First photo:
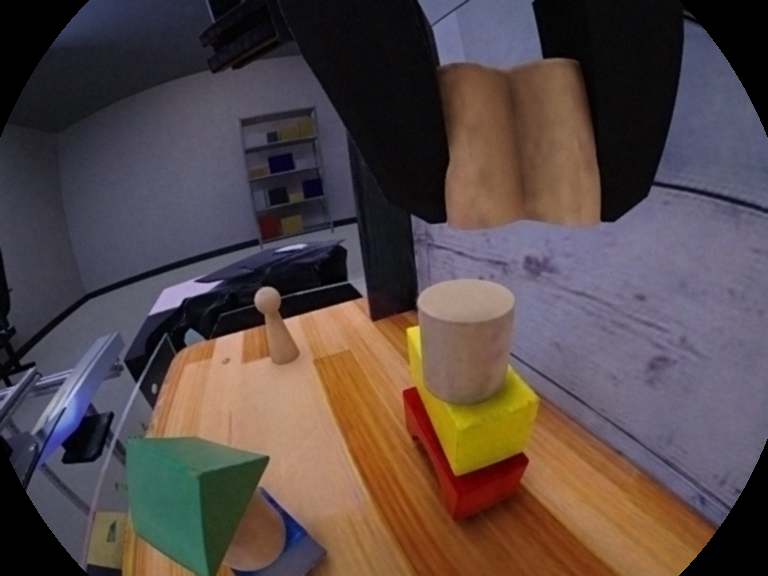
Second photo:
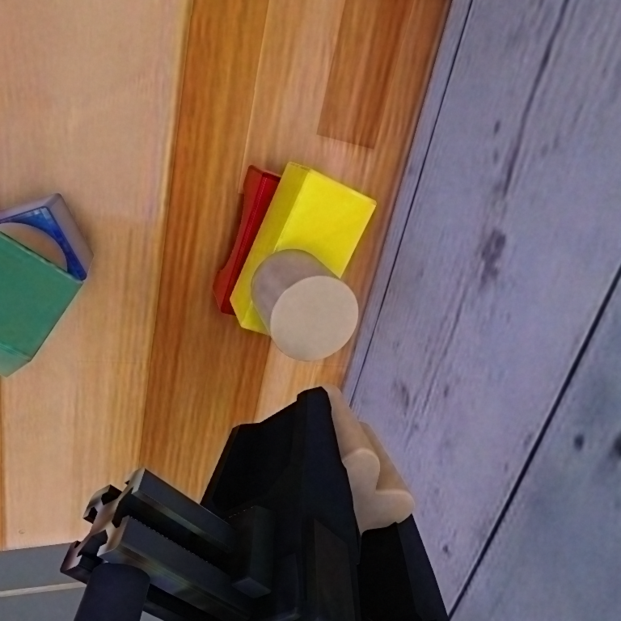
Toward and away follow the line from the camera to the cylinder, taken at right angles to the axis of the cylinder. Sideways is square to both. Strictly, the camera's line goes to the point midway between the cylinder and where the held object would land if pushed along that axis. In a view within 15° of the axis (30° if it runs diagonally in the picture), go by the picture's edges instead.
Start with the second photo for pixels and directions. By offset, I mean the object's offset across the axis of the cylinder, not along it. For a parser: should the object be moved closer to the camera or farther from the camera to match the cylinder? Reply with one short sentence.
It should be moved closer to the camera.
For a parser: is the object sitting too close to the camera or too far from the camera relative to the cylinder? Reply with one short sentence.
It is too far from the camera.
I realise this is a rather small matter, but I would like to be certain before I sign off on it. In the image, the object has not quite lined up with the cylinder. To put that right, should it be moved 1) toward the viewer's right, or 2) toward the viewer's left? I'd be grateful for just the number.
1
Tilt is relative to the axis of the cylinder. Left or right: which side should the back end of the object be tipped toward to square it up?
Right
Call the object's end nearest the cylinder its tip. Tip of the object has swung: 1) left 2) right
2
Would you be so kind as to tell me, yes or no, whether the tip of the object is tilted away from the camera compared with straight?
Yes
